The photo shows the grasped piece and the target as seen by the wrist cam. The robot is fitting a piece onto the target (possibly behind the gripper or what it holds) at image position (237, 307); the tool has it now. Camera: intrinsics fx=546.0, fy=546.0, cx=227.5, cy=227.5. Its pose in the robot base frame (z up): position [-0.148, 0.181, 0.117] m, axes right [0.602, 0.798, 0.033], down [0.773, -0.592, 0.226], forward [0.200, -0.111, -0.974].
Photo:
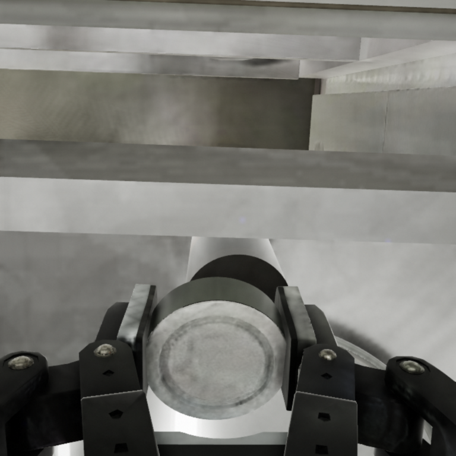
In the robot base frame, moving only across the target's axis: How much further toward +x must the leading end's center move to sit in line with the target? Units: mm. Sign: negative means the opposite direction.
10

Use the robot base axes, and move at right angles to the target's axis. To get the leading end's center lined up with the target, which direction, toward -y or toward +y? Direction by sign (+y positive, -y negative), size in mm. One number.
3

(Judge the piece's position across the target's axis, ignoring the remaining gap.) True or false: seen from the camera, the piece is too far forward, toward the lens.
True

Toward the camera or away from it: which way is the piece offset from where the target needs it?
Toward

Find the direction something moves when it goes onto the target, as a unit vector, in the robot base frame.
[0.00, 0.00, -1.00]

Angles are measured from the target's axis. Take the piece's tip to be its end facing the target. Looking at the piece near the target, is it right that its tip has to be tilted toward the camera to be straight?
No

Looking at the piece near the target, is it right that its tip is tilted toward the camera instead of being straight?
Yes

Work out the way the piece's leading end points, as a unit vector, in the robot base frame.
[-0.17, 0.12, -0.98]

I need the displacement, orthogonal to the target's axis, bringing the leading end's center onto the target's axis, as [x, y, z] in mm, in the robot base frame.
[9.7, 3.2, 0.0]

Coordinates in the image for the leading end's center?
(215, 336)

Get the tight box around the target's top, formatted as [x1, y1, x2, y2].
[182, 254, 292, 358]

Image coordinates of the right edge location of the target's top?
(292, 302)

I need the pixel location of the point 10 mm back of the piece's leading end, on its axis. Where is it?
(216, 357)

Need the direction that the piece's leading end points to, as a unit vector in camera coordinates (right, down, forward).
[-0.04, -0.42, 0.91]

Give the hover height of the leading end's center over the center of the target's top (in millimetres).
38 mm

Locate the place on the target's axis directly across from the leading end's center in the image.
(244, 353)

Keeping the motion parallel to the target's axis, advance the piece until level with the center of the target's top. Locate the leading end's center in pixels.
(214, 292)
